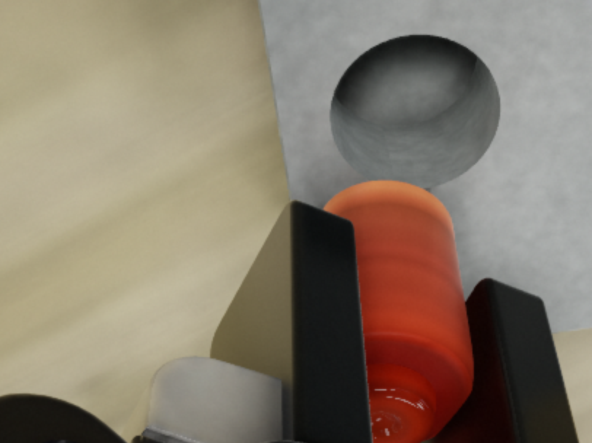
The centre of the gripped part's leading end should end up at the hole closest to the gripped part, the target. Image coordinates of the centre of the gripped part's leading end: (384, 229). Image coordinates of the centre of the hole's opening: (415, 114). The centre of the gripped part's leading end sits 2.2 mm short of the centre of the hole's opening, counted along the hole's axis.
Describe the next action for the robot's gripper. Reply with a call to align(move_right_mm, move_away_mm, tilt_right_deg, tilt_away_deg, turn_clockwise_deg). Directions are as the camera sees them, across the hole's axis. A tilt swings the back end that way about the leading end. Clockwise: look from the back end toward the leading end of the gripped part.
align(6.3, -12.4, 9, -12, 0)

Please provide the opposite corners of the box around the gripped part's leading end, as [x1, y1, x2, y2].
[316, 177, 453, 276]

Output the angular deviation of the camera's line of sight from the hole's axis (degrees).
26 degrees

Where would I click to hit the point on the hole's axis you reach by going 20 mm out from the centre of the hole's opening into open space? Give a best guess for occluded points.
(439, 201)

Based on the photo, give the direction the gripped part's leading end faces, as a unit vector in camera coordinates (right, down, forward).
[0.02, -0.65, 0.76]

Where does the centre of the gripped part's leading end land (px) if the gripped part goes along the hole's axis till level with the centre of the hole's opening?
(383, 219)

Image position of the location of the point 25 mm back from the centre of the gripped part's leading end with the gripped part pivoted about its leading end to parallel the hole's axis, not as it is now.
(409, 357)
